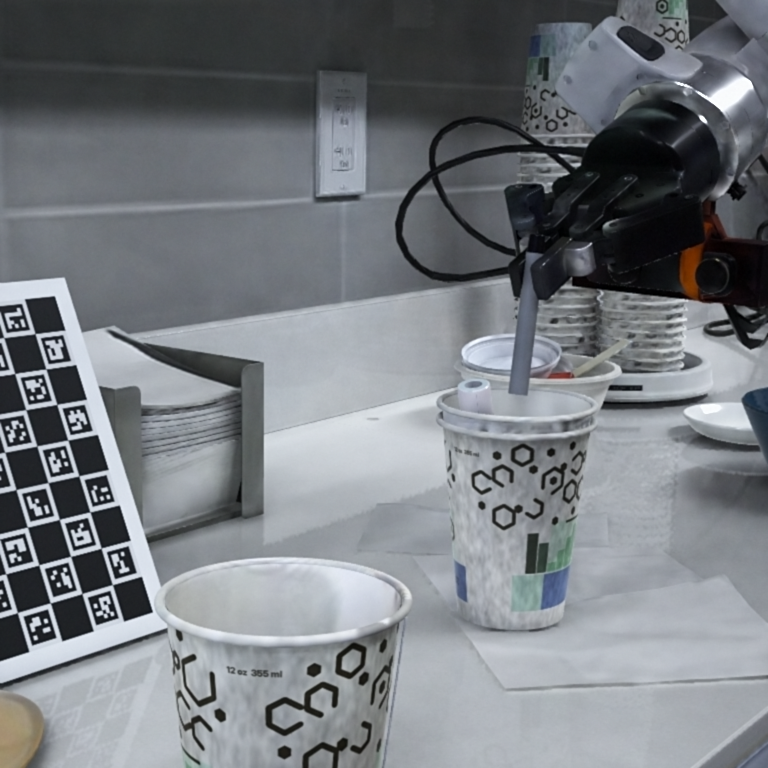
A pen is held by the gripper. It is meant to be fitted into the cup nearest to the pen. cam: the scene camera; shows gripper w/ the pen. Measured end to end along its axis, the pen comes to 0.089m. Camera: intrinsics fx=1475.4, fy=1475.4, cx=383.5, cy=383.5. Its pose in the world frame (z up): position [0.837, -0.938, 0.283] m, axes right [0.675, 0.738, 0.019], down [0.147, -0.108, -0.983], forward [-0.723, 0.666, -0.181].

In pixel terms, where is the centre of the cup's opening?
(516, 401)
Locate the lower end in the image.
(517, 394)
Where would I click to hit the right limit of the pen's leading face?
(527, 395)
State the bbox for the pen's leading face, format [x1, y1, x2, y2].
[508, 392, 527, 395]
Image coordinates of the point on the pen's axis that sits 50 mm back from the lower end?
(528, 304)
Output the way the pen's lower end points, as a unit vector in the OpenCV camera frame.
[-0.12, 0.99, 0.06]
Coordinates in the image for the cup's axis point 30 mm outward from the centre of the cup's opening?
(518, 348)
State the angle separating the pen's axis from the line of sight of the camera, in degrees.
87°
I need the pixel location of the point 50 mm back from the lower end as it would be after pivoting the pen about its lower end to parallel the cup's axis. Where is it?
(521, 304)
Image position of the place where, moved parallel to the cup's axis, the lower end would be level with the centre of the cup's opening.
(517, 401)
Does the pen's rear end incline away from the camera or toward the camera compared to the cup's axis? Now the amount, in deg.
Away, 7°
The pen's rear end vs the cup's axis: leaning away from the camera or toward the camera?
Away
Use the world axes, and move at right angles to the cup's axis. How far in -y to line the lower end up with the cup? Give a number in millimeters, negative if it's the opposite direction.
0.0
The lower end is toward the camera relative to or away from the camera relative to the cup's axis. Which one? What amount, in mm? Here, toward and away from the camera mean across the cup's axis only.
Unclear from this view: somewhere between 8.0 mm toward and 5.0 mm away. I'd look again from closer, or from another side.
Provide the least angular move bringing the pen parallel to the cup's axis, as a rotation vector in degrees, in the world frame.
[9, 1, 0]
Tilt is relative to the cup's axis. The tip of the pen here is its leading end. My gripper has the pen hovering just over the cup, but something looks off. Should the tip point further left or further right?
Further right.
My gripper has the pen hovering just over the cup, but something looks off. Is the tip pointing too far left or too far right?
Too far left.
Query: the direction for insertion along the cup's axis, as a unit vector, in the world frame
[0.00, 0.00, -1.00]
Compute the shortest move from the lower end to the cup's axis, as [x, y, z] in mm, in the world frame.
[-0.6, 0.0, 0.0]
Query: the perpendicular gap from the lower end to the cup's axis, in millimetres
0.6 mm
